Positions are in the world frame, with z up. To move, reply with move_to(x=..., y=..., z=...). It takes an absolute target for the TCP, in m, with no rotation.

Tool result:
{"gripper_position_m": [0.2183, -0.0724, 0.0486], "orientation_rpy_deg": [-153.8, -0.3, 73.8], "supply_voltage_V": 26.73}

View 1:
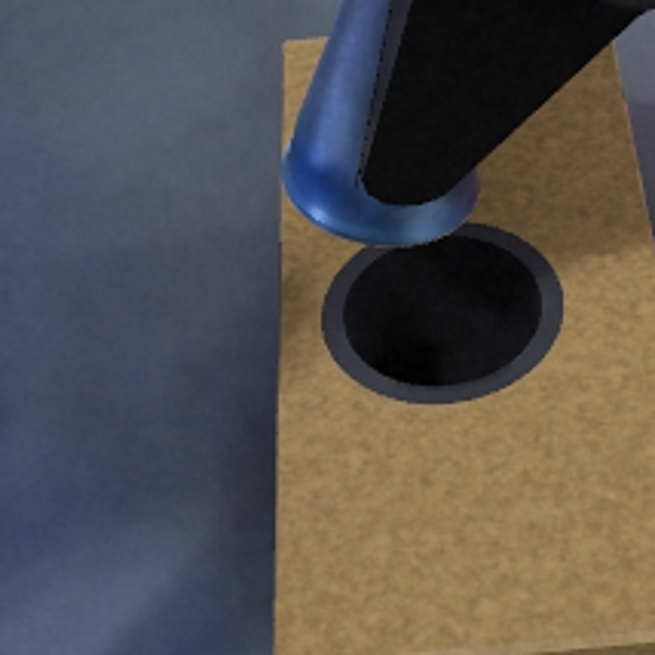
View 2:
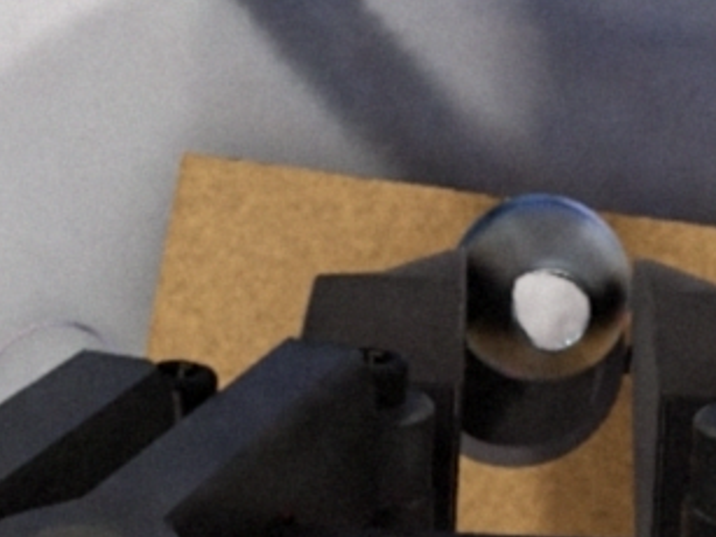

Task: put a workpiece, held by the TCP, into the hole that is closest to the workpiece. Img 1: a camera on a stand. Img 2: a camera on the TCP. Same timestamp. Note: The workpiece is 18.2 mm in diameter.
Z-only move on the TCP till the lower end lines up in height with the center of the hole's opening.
move_to(x=0.2183, y=-0.0724, z=0.0318)
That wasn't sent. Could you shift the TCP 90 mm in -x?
move_to(x=0.1283, y=-0.0724, z=0.0486)
